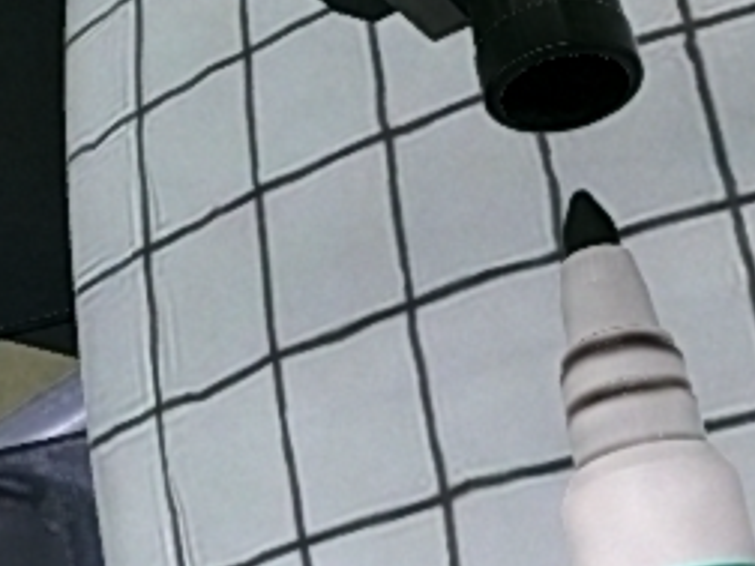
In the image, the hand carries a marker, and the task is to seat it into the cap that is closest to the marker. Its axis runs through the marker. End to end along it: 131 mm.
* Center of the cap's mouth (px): [565, 92]
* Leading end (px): [579, 192]
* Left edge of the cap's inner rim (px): [501, 108]
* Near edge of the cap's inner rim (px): [556, 57]
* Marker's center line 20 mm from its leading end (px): [622, 373]
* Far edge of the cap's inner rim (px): [573, 124]
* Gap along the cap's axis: 11.4 mm
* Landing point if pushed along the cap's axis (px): [556, 100]
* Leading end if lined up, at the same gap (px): [588, 184]
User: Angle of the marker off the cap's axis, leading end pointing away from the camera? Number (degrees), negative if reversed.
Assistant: +2
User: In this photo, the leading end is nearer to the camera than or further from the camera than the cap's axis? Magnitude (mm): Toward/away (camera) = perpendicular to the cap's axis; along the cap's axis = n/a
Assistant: 1.1 mm further
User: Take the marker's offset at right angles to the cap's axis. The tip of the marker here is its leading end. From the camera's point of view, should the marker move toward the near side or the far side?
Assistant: Toward the near side.
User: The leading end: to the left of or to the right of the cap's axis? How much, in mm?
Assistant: 1.0 mm left
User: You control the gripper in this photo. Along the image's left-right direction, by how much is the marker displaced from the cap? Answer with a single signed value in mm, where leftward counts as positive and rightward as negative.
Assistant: +1.0 mm
